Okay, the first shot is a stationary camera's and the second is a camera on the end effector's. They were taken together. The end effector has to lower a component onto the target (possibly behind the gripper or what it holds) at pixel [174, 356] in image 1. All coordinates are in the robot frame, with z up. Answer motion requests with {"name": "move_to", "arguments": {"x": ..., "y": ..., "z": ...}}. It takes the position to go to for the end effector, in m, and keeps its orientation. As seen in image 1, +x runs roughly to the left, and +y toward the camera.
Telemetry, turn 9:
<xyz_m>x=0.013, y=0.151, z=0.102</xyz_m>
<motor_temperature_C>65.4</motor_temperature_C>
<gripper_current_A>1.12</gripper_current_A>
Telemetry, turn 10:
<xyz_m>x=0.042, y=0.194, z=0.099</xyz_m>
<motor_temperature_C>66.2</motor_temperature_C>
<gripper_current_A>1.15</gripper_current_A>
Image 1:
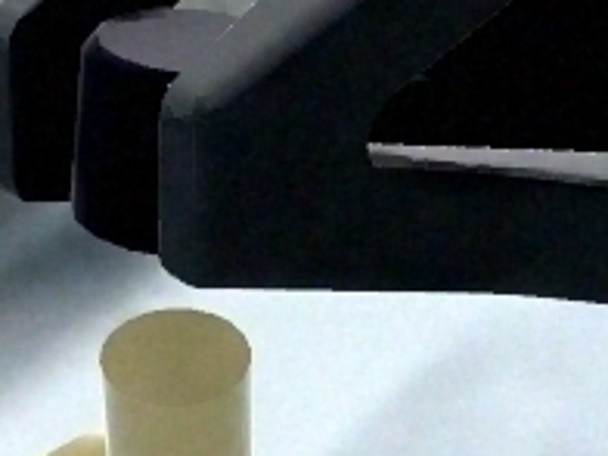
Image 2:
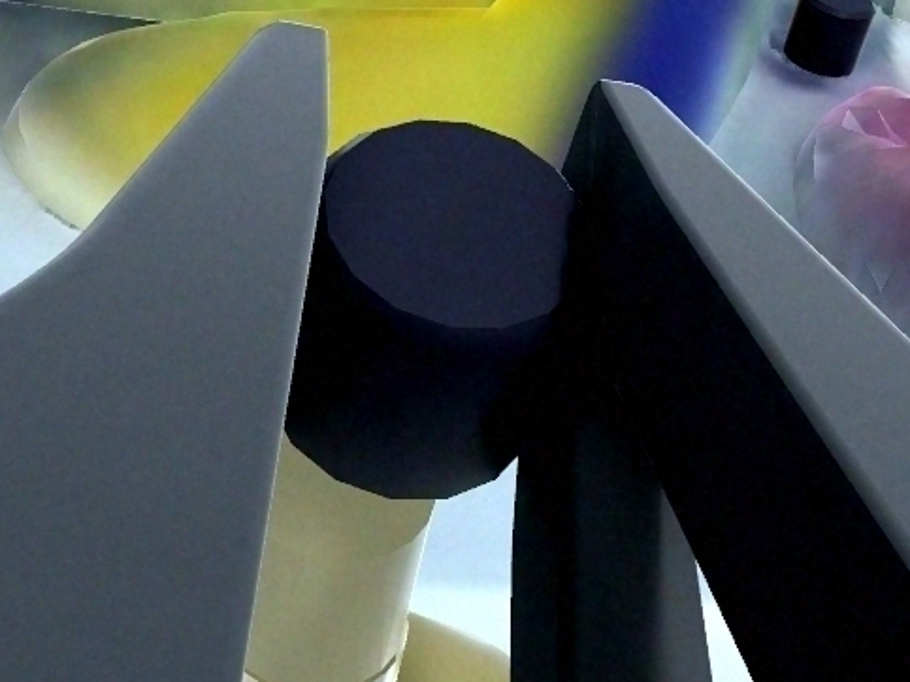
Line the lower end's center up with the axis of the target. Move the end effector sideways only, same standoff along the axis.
{"name": "move_to", "arguments": {"x": 0.042, "y": 0.197, "z": 0.099}}
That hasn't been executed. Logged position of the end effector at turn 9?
x=0.013, y=0.151, z=0.102
